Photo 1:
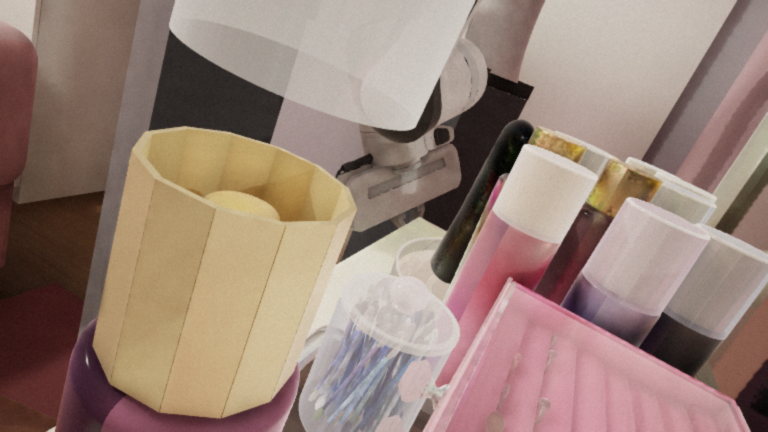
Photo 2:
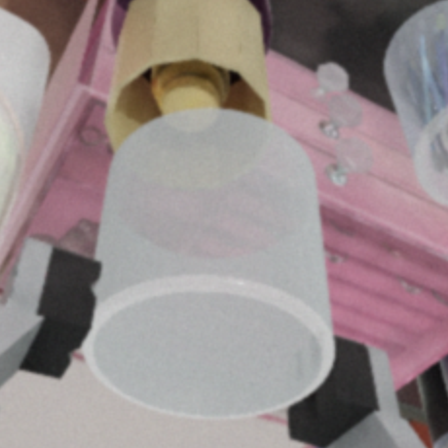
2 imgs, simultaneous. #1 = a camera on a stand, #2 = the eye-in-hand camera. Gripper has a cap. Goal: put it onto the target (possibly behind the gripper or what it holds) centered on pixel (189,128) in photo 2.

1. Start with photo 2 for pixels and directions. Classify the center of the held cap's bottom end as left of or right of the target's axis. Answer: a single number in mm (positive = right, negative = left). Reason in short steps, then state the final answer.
Leading end at [211, 190], target at [189, 128]
Gap along the axis ≈ 20.3 mm
Pushed straight on, it lands at [211, 138]
Its miss has a component of 21.5 px right
Scale that way ≈ 3.91 px/mm
Offset = 21.5 / 3.91 = 5.5 mm
Answer: 5.5

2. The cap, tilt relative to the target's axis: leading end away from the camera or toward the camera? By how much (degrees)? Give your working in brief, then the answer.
If it were straight, the cap would be seen about 42° from end-on
It's seen about 44° from end-on
Its tail end leans 44 - 42 = 2° away from the camera, so its leading end points toward the camera
Answer: Toward, 2 deg

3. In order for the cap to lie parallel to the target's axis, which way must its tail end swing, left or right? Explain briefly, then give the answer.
Leading end at [211, 190]
30 mm back along its center line: [207, 292]
If it were straight, that would be at [212, 288]
The difference has a component of 4.9 px left
At about 4.88 px/mm, that's 4.9 / 4.88 = 1.0 mm
Its tail end leans asin(1.0 / 30) = 2° that way, so its leading end points right
Answer: Right

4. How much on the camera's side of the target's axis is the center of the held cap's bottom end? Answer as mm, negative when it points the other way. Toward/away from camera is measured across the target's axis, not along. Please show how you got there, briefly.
Photo 2: leading end at [211, 190], target at [189, 128]
Photo 1: leading end at [302, 73], target at [253, 170]
Let g be the gap along the axis, d the offset away from photo 2's camera, and s the offset to the right in photo 2
s ≈ 5.5 mm
In photo 2 it looks 14.4 mm out along the axis: 0.6 g + 0.8 d - 0.02 s = 14.4
In photo 1 it looks 20.8 mm out along the axis: 0.94 g - 0.03 d + 0.34 s = 20.8
Solving: g = 20.2 mm, d = 3.0 mm
Answer: -3.0
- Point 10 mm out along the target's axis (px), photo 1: [268, 123]
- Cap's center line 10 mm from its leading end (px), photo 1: [320, 23]
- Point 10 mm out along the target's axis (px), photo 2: [189, 153]
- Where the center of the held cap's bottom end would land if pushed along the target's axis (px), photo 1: [272, 167]
